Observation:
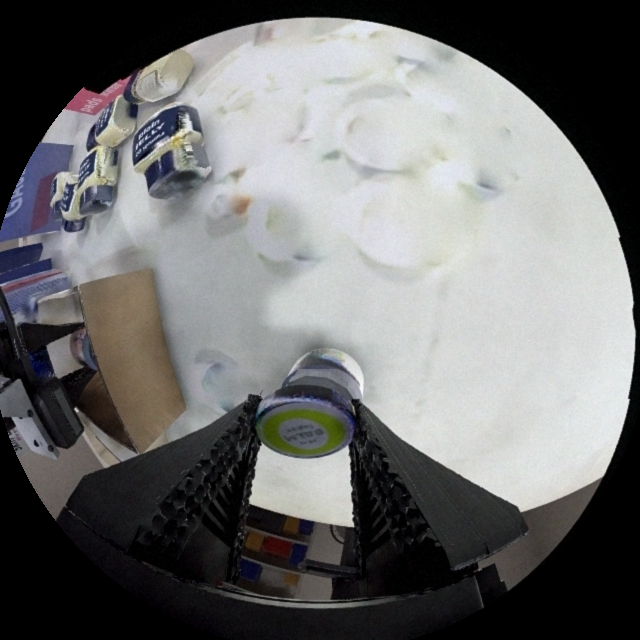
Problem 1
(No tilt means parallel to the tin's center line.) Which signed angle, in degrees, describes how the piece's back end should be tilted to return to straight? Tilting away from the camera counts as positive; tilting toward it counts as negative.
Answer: -4°

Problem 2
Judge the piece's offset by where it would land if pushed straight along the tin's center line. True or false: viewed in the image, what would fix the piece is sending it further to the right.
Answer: True

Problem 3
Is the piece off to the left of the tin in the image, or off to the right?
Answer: It's off to the left.

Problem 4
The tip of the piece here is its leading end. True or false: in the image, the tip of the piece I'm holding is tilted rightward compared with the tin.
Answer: False

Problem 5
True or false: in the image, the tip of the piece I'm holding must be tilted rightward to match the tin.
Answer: True
